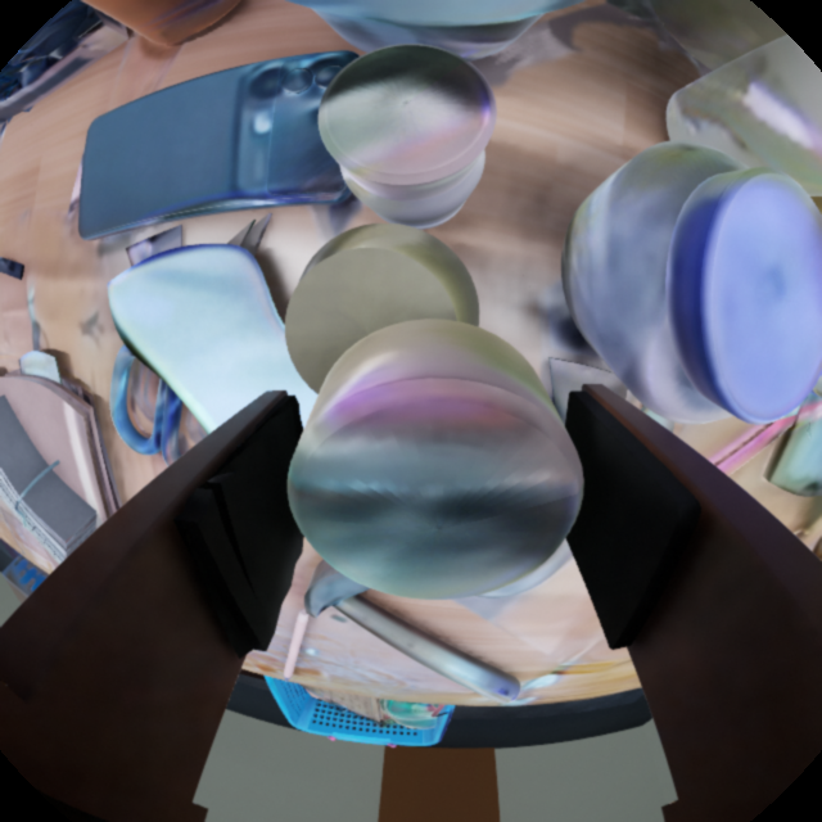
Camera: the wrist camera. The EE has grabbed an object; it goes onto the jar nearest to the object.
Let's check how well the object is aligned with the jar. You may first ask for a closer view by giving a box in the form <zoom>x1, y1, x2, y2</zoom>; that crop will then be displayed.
<zoom>300, 190, 750, 640</zoom>
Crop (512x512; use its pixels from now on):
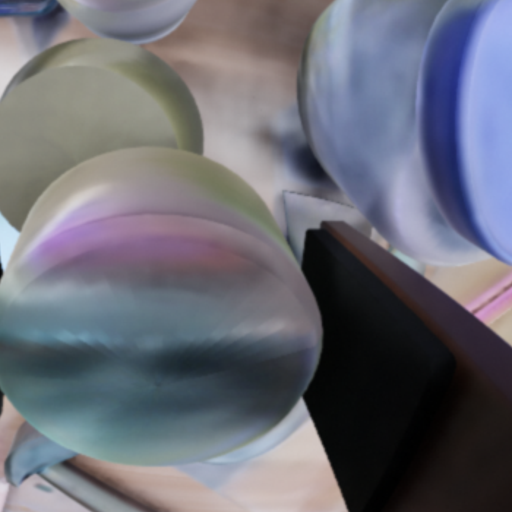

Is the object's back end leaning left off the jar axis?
no

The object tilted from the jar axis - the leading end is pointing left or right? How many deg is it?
3° left

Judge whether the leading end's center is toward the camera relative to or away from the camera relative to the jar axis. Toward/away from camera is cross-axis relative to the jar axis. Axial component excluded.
away

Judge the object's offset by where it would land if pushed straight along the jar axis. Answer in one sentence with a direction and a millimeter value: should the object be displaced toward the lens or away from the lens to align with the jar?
It should be displaced 14.7 mm toward the lens.

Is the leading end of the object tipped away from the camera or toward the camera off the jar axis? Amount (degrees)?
10° toward

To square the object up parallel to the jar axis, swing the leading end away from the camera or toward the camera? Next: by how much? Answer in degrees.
10° away

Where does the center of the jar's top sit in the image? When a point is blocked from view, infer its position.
(78, 163)

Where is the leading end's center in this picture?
(151, 283)

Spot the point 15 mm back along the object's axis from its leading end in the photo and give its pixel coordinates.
(153, 345)

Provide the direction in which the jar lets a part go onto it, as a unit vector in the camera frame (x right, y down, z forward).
[0.04, -0.37, 0.93]

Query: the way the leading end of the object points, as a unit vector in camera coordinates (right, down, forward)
[0.03, -0.53, 0.85]

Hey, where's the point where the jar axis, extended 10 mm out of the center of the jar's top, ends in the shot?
(69, 174)

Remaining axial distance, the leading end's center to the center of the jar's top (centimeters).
Can't tell exactly from nearly end-on: roughly 0.90 to 2.00 cm. A look from the side would settle it.

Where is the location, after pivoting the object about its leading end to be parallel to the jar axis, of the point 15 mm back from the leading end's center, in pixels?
(153, 331)

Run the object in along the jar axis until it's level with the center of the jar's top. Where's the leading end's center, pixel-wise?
(150, 254)
